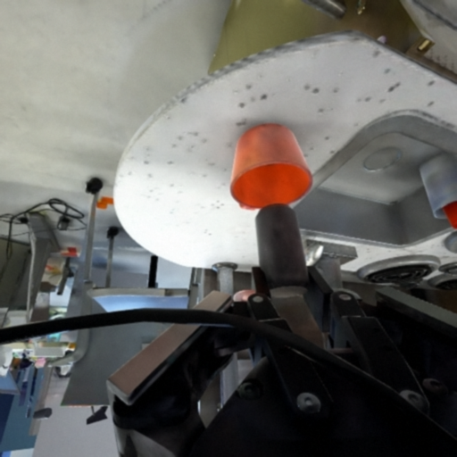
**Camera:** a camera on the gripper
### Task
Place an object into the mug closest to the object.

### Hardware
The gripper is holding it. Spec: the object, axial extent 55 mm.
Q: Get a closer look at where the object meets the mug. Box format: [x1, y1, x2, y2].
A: [150, 120, 360, 330]
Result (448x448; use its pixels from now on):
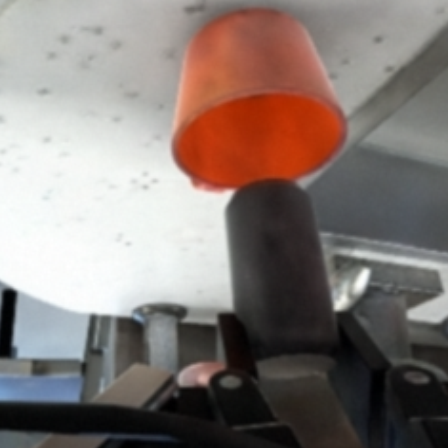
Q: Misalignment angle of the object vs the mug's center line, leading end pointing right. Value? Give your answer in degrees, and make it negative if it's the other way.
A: -1
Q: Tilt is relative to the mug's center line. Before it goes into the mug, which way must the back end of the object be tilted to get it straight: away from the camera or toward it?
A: The back end must be tilted 3° away from the camera.
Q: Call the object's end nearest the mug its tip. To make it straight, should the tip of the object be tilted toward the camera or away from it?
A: The tip should be tilted 3° toward the camera.
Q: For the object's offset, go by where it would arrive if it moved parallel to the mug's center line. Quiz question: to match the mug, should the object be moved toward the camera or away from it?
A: Toward it
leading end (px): [266, 199]
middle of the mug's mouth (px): [258, 147]
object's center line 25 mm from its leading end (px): [276, 269]
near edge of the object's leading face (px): [264, 177]
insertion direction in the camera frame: [-0.03, -0.89, 0.45]
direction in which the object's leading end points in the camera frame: [-0.03, -0.87, 0.50]
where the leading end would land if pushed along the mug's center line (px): [260, 152]
